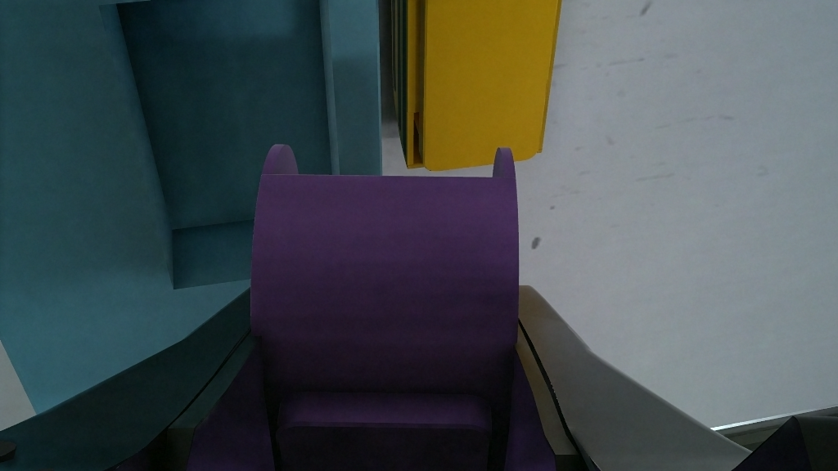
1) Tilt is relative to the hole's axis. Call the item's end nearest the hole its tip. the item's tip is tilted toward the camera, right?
no
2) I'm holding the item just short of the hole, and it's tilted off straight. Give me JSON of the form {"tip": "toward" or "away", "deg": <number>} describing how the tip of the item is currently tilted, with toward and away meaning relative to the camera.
{"tip": "away", "deg": 2}
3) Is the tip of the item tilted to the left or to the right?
The tip is tilted to the right.
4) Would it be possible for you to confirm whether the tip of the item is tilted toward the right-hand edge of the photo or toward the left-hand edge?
It is tilted toward the right-hand edge.
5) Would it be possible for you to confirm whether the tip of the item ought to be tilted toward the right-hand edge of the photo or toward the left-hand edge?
It ought to be tilted toward the left-hand edge.
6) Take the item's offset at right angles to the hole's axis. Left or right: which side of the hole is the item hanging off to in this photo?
right
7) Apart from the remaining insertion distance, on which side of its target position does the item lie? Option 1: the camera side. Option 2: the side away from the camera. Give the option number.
1
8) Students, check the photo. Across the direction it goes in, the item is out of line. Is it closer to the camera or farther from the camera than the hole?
Closer
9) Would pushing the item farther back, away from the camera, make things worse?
No
